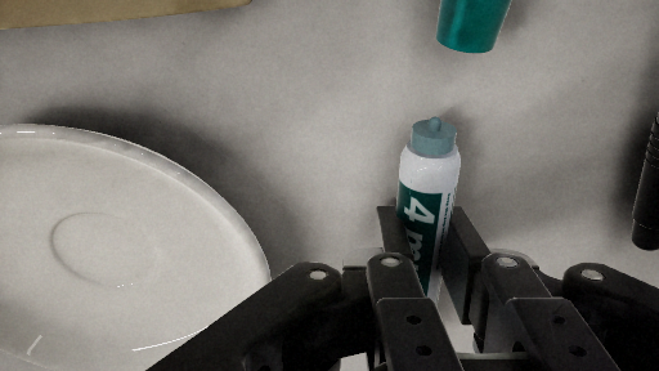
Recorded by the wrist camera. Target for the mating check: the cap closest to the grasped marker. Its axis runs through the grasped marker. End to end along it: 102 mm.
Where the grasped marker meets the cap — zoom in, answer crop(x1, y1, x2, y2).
crop(300, 0, 610, 310)
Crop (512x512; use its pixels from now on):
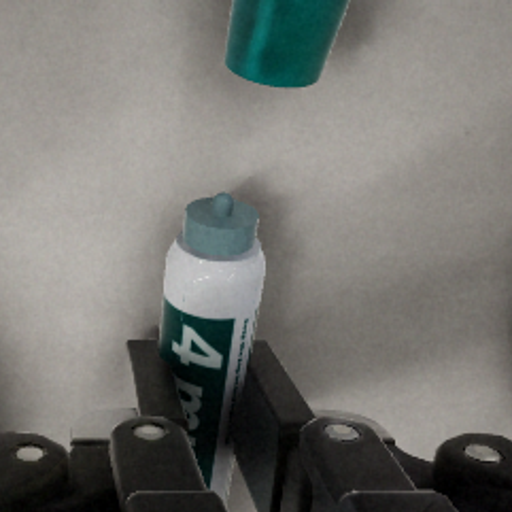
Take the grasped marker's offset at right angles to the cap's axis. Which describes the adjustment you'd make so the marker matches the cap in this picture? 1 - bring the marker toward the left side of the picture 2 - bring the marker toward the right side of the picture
2
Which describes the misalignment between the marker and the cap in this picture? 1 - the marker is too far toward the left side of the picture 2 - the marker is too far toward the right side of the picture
1
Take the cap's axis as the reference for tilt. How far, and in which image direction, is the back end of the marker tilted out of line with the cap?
6° to the right
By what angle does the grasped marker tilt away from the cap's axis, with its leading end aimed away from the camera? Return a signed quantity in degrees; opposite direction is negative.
5
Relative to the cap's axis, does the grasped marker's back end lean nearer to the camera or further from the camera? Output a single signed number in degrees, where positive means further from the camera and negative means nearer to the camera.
-5
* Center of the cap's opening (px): (271, 68)
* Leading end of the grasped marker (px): (224, 192)
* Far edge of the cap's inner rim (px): (275, 53)
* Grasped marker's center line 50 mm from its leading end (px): (195, 420)
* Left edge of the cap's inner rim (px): (228, 59)
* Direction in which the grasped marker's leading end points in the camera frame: [0.01, -0.85, -0.53]
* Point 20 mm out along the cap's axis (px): (241, 182)
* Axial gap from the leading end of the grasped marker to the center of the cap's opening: 23 mm
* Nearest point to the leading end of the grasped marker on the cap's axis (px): (238, 195)
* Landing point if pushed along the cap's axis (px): (255, 65)
